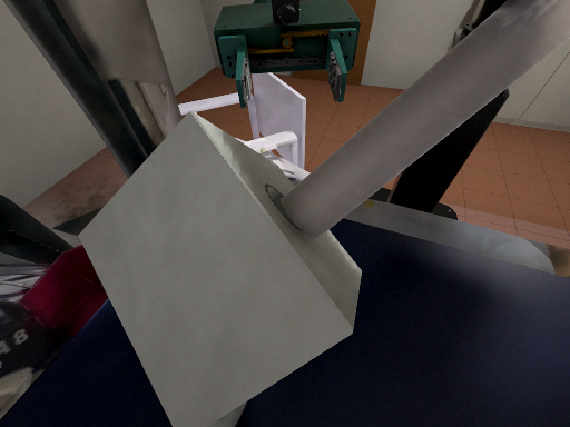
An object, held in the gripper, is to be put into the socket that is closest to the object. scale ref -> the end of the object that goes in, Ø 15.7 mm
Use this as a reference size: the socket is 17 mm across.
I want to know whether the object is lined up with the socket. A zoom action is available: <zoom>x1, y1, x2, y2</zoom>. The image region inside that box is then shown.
<zoom>190, 50, 420, 280</zoom>
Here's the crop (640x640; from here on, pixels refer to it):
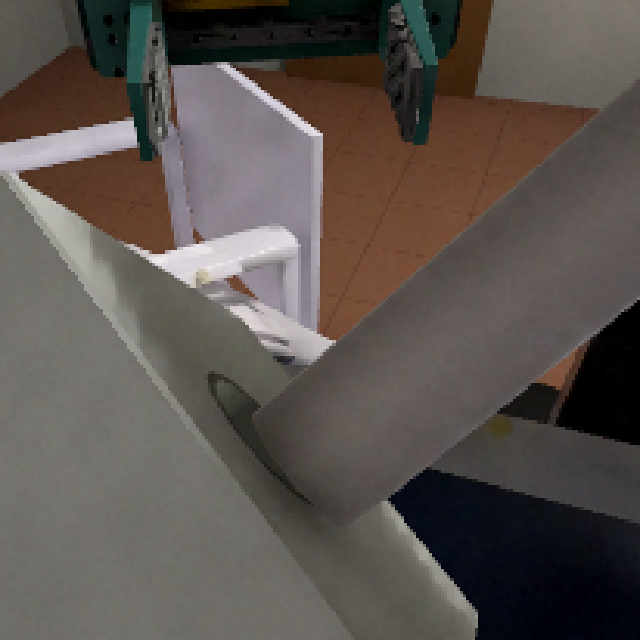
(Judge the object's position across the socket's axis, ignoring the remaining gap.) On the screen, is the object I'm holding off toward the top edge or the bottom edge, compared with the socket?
bottom
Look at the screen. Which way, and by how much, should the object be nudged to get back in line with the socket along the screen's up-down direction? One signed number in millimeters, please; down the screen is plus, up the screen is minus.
-5.0 mm
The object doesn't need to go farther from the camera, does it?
Yes, it does.
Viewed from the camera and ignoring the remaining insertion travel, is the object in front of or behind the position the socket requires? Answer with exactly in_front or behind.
in_front
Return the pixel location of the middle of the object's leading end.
(302, 469)
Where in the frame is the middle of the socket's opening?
(268, 438)
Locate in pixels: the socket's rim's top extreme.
(219, 380)
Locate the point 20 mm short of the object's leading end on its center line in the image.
(452, 345)
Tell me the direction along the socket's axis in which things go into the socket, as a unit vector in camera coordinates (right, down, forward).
[-0.74, 0.63, 0.23]
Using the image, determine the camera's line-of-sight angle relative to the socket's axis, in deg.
77.8
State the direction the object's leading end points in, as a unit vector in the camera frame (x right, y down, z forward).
[-0.74, 0.63, 0.22]
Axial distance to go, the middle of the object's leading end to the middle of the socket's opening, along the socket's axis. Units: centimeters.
0.14 cm
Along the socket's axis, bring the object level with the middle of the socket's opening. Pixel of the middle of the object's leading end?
(292, 478)
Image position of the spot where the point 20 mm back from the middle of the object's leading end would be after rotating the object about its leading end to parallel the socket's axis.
(452, 345)
